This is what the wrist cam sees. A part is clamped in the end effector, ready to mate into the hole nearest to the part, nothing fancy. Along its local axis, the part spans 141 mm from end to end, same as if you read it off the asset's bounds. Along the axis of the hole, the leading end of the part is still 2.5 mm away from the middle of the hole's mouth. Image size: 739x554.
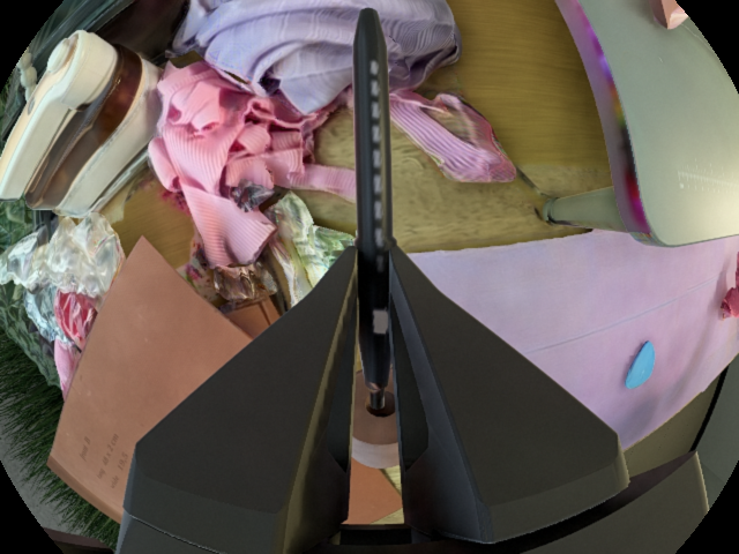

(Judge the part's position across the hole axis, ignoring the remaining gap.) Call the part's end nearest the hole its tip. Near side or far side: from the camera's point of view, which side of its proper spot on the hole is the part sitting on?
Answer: Near side
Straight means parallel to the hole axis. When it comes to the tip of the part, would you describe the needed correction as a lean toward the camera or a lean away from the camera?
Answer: Away
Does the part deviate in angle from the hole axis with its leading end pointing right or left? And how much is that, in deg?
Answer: left, 0.5°
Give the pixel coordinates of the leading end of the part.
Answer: (377, 404)
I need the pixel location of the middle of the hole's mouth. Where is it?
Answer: (381, 403)
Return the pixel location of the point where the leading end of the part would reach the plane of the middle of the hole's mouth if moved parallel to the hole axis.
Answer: (377, 407)
